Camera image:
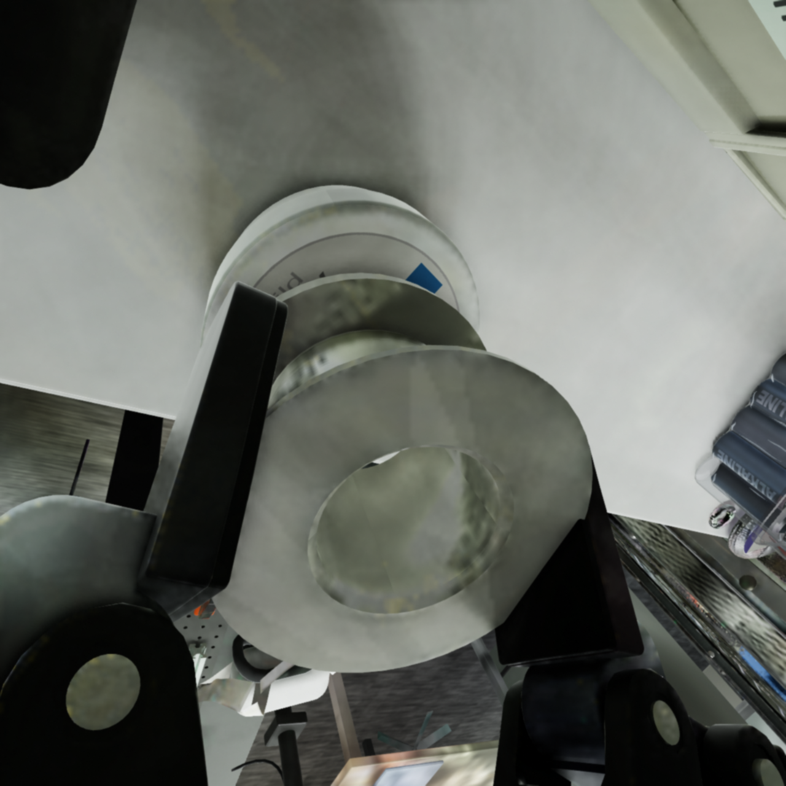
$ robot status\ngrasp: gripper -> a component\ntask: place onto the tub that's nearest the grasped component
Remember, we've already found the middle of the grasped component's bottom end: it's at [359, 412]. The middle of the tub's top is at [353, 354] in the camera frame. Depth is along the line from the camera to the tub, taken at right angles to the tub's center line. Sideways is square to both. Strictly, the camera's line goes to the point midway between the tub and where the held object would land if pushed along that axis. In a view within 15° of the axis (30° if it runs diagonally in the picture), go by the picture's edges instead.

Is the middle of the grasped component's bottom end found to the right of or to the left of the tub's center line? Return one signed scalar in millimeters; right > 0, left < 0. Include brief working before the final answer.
Leading end at [359, 412], tub at [353, 354]
Gap along the axis ≈ 20.5 mm
Pushed straight on, it lands at [334, 364]
Its miss has a component of 21.1 px left
Scale that way ≈ 4.44 px/mm
Offset = 21.1 / 4.44 = 4.8 mm
So: -4.8
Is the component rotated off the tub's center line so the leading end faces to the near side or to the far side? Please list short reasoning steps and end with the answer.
If it were straight, the component would be seen about 36° from end-on
It's seen about 30° from end-on
Its back end leans 36 - 30 = 6° to the near side, so its leading end points to the far side
So: far side
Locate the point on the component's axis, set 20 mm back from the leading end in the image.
[388, 468]
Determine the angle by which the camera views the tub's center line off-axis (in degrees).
30
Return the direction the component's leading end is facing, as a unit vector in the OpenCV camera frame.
[-0.29, -0.41, 0.87]
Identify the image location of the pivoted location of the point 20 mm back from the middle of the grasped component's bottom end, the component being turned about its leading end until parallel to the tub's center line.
[392, 478]
